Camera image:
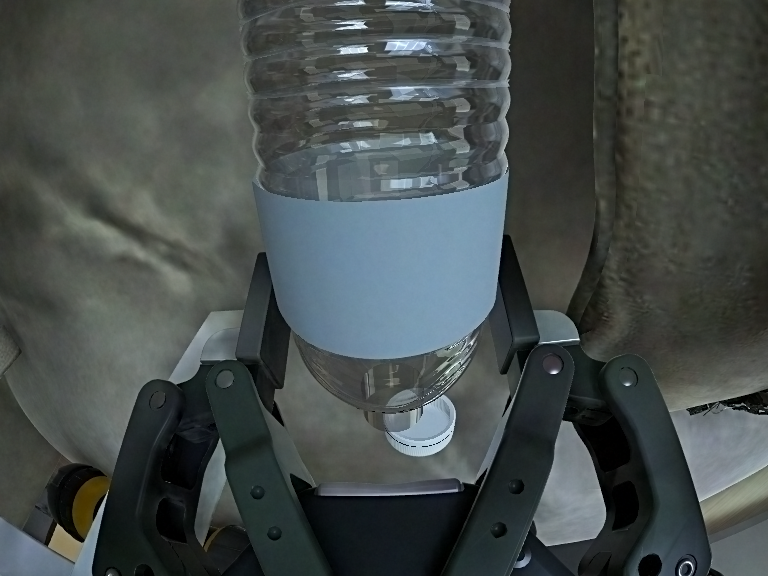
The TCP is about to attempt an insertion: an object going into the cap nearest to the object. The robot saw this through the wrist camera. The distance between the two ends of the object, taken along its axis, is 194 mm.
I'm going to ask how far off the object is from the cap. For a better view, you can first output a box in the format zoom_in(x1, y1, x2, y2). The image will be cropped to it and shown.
zoom_in(280, 210, 570, 500)
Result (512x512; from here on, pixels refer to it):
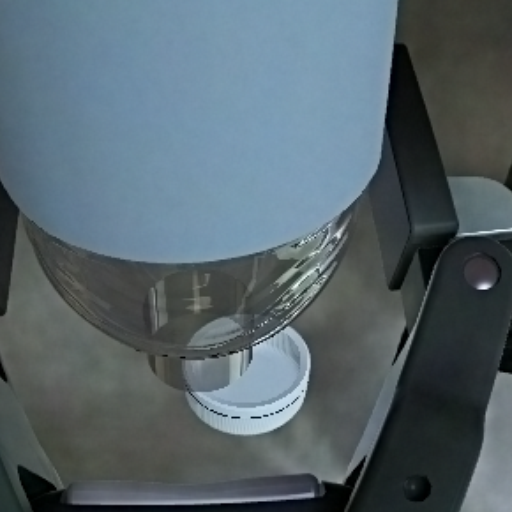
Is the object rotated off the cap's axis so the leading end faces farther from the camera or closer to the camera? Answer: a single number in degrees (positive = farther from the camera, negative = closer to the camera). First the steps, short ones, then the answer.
If it were straight, the object would be seen about 40° from end-on
It's seen about 40° from end-on
Its tail end leans 40 - 40 = 0°
Final answer: 0
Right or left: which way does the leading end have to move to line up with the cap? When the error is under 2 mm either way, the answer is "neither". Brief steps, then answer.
Leading end at (199, 351), cap at (246, 358)
Gap along the axis ≈ 1.2 mm
Pushed straight in, it lands at (200, 354)
Its miss has a component of 46.0 px left
Scale that way ≈ 4.57 px/mm
Offset = 46.0 / 4.57 = 10.1 mm
Final answer: Right
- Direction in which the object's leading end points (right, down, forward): [0.05, 0.85, 0.53]
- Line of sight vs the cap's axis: 40 degrees
